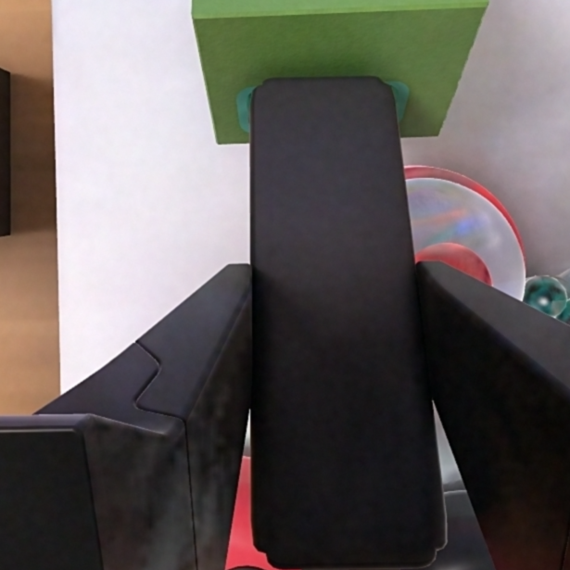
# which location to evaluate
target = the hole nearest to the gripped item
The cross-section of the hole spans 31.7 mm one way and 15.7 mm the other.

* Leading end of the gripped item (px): [320, 88]
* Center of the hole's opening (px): [321, 109]
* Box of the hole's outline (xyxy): [245, 83, 401, 131]
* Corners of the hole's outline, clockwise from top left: [245, 89], [401, 83], [391, 126], [249, 131]
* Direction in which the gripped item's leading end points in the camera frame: [-0.01, -0.90, 0.44]
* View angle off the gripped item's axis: 55°
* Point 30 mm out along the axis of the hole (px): [331, 238]
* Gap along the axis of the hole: 1.6 mm
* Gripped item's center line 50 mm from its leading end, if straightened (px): [338, 336]
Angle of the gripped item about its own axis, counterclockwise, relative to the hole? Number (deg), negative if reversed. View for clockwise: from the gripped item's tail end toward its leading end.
-1
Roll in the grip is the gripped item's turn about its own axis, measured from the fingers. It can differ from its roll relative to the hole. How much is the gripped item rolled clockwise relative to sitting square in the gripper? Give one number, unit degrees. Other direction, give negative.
0
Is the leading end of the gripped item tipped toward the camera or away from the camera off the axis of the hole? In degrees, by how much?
Toward, 1°
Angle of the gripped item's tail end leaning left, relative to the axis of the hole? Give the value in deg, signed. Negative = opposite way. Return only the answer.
1
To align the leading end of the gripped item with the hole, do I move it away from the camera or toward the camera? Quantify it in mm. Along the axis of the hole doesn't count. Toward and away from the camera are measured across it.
Away, 9.7 mm
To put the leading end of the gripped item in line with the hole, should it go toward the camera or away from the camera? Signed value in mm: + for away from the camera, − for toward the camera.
9.7
